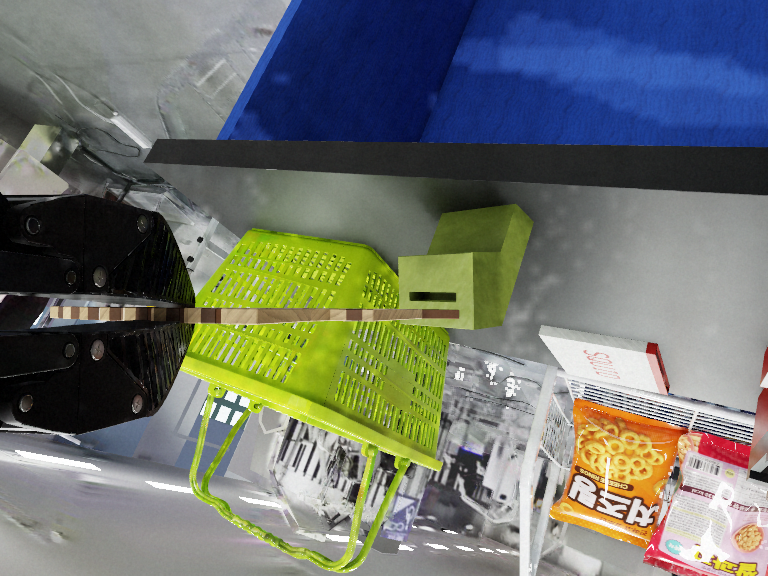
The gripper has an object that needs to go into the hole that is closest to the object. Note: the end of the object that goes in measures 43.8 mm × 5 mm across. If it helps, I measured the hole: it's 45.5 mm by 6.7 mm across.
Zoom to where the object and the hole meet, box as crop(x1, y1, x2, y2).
crop(160, 140, 560, 540)
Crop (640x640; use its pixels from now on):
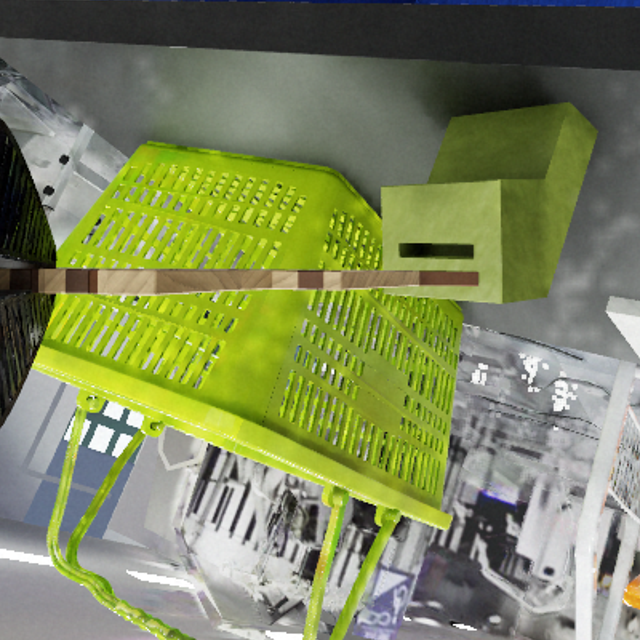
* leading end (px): (385, 276)
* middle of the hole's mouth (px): (434, 251)
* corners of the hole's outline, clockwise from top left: (398, 242), (473, 244), (474, 259), (399, 257)
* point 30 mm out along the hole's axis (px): (385, 254)
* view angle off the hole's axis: 43.6°
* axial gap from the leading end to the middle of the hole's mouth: 28 mm
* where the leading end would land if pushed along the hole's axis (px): (431, 271)
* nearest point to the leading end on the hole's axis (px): (387, 254)
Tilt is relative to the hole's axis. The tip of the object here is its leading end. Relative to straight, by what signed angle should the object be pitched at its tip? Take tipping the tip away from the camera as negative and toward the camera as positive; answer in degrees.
+15.7°
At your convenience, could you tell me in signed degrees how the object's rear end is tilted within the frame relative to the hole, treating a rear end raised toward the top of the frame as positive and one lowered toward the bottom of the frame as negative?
+3.0°
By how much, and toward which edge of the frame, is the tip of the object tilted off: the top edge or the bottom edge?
3.0° toward the bottom edge
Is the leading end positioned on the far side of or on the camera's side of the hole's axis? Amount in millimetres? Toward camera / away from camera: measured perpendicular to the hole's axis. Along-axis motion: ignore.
3 mm to the far side
